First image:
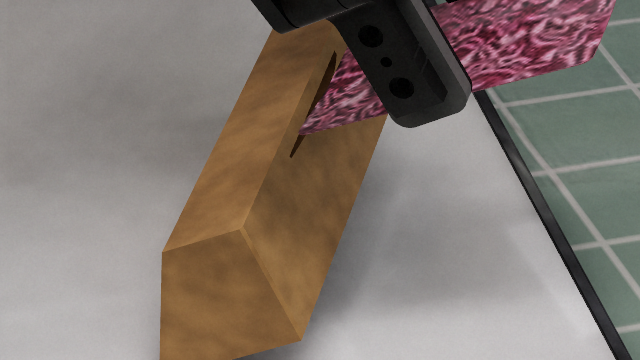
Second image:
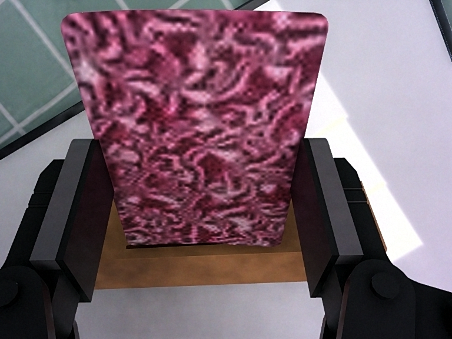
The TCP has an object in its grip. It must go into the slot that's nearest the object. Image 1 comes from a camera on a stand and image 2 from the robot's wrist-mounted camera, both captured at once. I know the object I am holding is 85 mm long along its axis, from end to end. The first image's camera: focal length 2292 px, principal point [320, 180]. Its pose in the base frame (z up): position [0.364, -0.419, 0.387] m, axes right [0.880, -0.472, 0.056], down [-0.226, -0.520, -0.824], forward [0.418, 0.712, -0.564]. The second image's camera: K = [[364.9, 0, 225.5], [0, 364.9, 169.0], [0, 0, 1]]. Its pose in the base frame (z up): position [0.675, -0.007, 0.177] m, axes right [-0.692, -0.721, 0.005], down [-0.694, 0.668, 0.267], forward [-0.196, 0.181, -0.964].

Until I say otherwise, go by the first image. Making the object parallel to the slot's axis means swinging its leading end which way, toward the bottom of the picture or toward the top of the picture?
down
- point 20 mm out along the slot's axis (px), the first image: [379, 86]
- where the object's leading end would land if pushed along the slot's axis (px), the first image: [303, 93]
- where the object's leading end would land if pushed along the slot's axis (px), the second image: [206, 255]
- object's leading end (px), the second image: [205, 244]
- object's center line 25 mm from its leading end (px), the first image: [406, 63]
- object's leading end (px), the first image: [326, 86]
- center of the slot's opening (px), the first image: [316, 107]
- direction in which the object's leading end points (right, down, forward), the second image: [-0.02, 0.71, 0.71]
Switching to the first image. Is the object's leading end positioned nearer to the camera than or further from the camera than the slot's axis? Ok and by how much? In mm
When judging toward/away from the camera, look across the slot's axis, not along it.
nearer, 5.7 mm
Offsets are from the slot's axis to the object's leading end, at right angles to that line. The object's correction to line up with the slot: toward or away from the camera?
Away
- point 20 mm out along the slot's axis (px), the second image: [192, 209]
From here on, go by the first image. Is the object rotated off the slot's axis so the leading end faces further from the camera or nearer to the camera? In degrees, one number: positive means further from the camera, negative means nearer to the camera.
+4
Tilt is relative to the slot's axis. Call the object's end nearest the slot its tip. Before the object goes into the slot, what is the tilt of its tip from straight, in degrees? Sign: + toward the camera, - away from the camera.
-4°
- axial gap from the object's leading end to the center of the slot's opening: 7.2 mm
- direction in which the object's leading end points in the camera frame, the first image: [-0.86, 0.22, 0.46]
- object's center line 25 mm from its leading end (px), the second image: [203, 200]
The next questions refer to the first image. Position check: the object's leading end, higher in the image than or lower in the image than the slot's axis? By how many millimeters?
higher, 4.7 mm
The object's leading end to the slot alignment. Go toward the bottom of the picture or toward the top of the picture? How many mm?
down, 4.7 mm
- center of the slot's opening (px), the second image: [198, 240]
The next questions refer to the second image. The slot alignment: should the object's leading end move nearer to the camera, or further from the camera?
further
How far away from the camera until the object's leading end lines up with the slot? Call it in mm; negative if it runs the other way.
+7.1
